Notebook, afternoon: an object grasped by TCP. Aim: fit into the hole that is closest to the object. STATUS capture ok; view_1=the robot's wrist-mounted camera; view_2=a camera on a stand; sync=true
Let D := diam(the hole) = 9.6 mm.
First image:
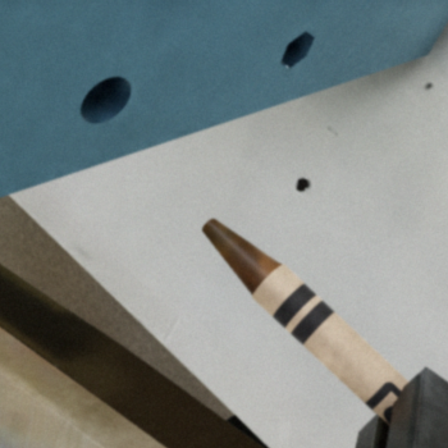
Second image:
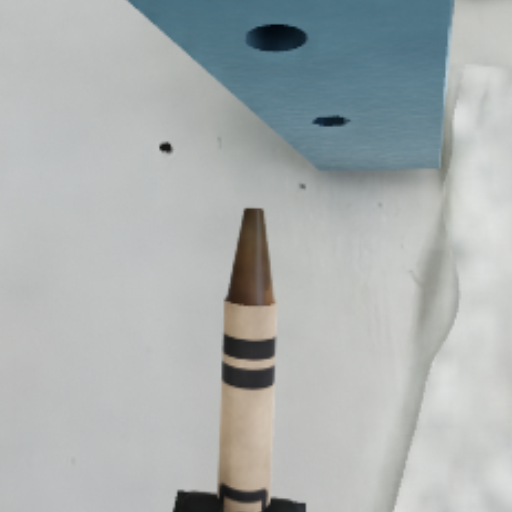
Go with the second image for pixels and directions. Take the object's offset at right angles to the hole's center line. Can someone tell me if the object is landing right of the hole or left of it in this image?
It's landing left of it.
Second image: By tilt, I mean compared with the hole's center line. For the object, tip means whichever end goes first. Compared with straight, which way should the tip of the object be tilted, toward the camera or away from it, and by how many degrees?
Away from the camera, 7°
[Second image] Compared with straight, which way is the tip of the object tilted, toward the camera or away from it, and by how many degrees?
Toward the camera, 7°
